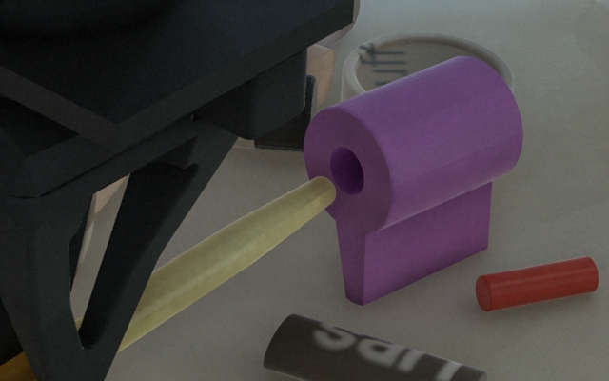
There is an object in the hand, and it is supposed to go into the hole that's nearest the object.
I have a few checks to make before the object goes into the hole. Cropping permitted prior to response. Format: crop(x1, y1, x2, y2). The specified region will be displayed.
crop(210, 90, 440, 320)
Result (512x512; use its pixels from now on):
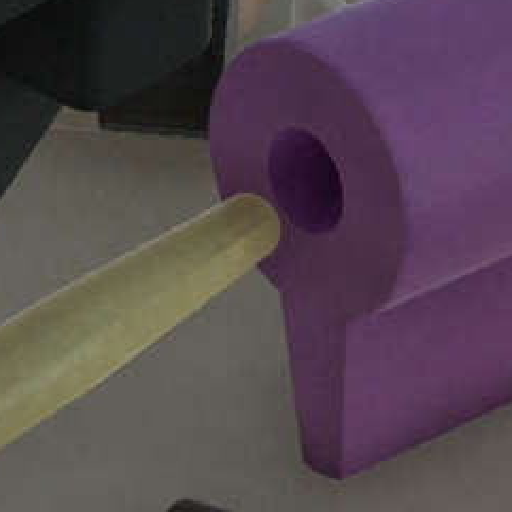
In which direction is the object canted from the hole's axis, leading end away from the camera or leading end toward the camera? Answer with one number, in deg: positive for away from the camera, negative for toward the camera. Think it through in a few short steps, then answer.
If it were straight, the object would be seen about 54° from end-on
It's seen about 48° from end-on
Its back end leans 54 - 48 = 6° toward the camera, so its leading end points away from the camera
=> 6
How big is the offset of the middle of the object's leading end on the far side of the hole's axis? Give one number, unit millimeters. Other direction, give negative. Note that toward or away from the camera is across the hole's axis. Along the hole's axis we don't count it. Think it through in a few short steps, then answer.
Leading end at (260, 219), hole at (305, 181)
Gap along the axis ≈ 5.5 mm
Pushed straight in, it lands at (298, 203)
Its miss has a component of 14.6 px away from the camera
Scale that way ≈ 5.52 px/mm
Offset = 14.6 / 5.52 = 2.6 mm
=> 2.6
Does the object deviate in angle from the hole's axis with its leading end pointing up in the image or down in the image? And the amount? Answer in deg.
up, 8°
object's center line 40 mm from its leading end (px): (19, 379)
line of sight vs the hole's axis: 53°
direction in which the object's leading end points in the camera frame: [0.62, -0.41, 0.66]
